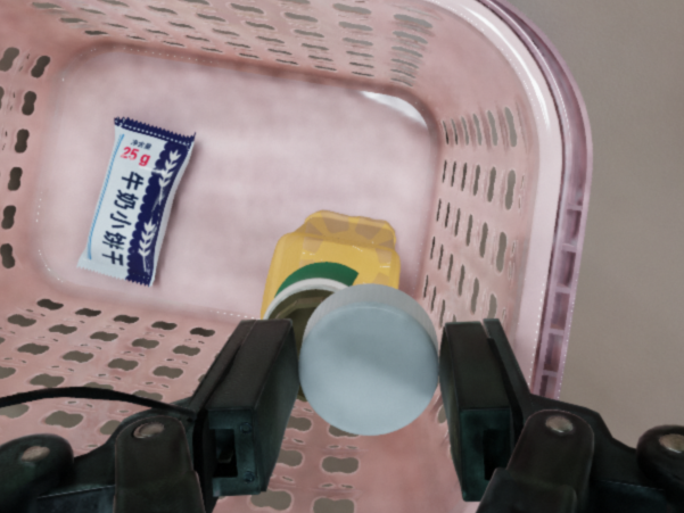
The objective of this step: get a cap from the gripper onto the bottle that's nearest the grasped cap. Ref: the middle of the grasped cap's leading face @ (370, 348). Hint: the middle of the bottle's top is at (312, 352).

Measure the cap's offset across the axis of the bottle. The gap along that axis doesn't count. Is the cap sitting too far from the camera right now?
No
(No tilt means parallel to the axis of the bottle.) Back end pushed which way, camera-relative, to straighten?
Toward the camera.
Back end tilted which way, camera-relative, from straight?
Away from the camera.
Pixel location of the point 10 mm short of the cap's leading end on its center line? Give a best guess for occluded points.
(368, 366)
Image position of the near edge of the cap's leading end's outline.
(386, 285)
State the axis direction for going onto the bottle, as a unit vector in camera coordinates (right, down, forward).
[0.01, 0.03, 1.00]
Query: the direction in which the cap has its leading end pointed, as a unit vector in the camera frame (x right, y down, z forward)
[0.02, -0.12, 0.99]
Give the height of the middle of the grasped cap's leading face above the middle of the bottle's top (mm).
26.6
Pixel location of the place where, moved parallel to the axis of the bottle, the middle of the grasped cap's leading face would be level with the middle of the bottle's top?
(372, 320)
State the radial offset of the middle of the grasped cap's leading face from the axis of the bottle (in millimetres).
22.8
